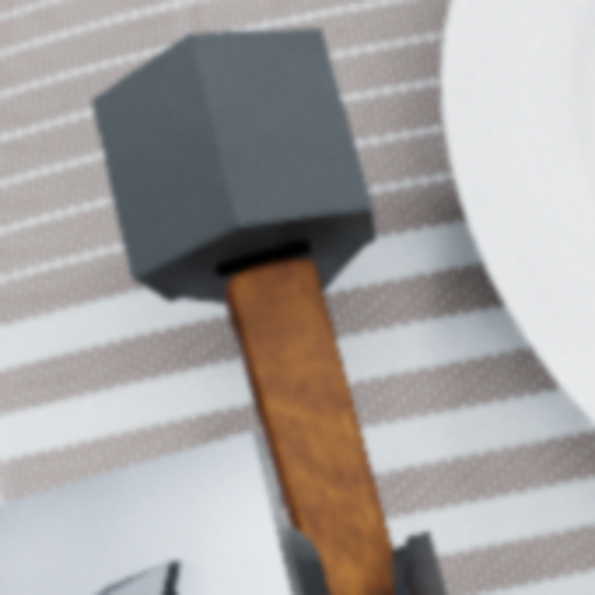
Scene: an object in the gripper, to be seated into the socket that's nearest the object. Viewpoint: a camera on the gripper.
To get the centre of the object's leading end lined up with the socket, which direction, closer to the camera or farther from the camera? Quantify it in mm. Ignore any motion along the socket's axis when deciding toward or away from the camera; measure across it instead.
Hard to tell from this view: somewhere between 2.0 mm closer and 10.0 mm farther. I'd look again from closer, or from another side.
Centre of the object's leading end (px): (265, 270)
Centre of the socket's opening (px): (261, 258)
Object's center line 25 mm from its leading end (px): (305, 413)
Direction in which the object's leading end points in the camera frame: [-0.28, -0.96, -0.01]
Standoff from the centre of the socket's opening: 2.7 mm
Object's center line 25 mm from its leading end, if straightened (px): (304, 413)
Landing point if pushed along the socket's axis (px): (261, 255)
